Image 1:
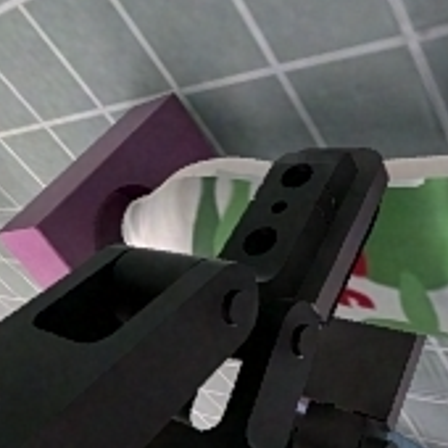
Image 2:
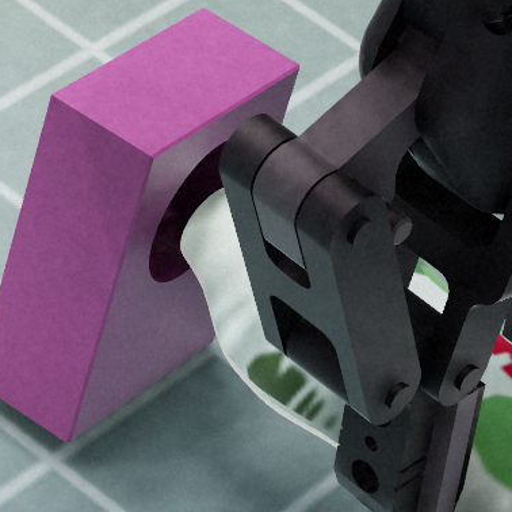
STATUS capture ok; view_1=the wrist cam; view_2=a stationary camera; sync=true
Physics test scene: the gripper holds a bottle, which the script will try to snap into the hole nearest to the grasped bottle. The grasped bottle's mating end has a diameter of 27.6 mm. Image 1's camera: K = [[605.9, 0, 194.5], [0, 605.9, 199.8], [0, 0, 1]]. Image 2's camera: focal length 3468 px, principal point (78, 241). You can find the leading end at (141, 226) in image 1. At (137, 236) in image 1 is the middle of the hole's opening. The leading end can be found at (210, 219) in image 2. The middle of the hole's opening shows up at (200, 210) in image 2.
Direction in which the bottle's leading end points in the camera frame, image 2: [-0.66, -0.57, 0.49]
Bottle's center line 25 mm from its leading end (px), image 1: (207, 230)
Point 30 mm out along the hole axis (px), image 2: (329, 291)
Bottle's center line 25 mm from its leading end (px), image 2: (303, 296)
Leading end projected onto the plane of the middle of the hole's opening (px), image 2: (203, 215)

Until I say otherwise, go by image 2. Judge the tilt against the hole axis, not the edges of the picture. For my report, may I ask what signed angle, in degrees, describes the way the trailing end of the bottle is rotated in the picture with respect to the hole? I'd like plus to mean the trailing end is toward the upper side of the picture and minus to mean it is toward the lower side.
-7°

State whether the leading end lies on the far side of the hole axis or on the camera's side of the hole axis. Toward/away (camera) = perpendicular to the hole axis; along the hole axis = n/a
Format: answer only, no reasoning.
Far side
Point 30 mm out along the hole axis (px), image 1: (207, 228)
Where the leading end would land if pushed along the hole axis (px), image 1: (138, 226)

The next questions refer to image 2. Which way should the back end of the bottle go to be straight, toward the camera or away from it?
Away from the camera, by 8°.

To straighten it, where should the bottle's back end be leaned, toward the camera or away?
It should be leaned away from the camera.

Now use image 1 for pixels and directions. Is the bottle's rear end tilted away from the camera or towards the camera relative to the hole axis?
Away

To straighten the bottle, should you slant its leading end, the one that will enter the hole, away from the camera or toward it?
away
